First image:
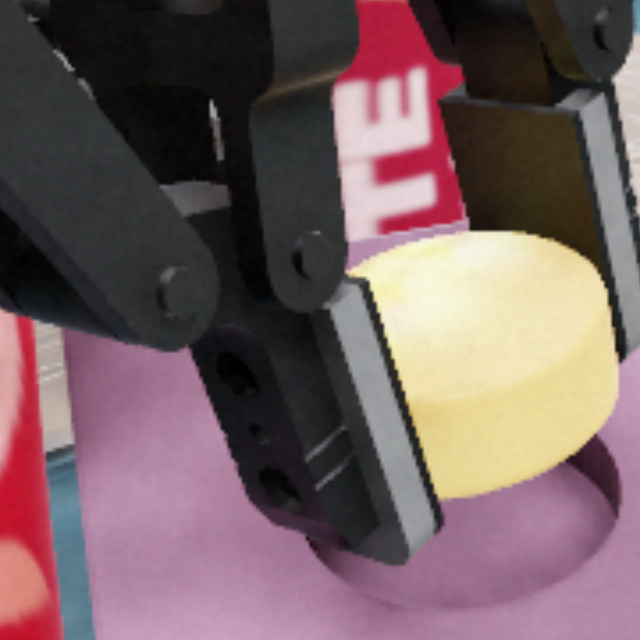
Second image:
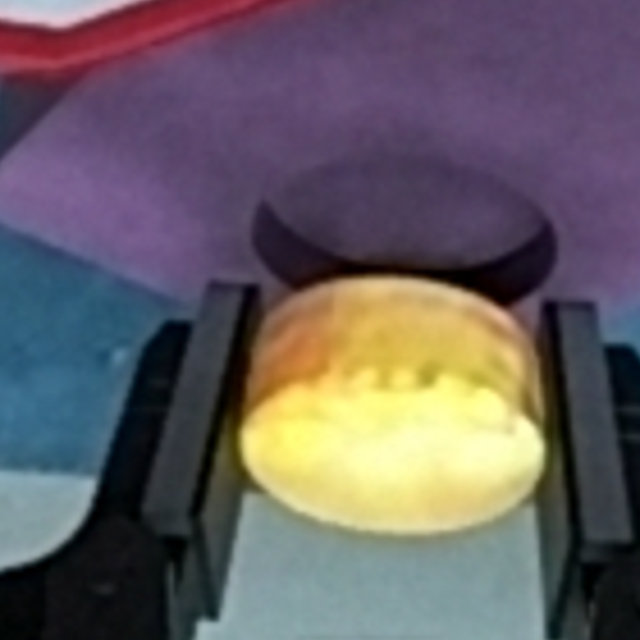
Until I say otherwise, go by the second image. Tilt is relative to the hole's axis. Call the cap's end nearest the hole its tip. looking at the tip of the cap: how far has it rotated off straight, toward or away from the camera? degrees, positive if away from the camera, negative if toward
+10.3°
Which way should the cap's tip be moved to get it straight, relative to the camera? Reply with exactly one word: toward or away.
toward
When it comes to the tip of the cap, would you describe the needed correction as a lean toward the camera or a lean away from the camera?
Toward
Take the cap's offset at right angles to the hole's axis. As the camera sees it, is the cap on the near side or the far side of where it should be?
the far side
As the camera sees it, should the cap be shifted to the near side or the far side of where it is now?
the near side
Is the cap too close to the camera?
No.
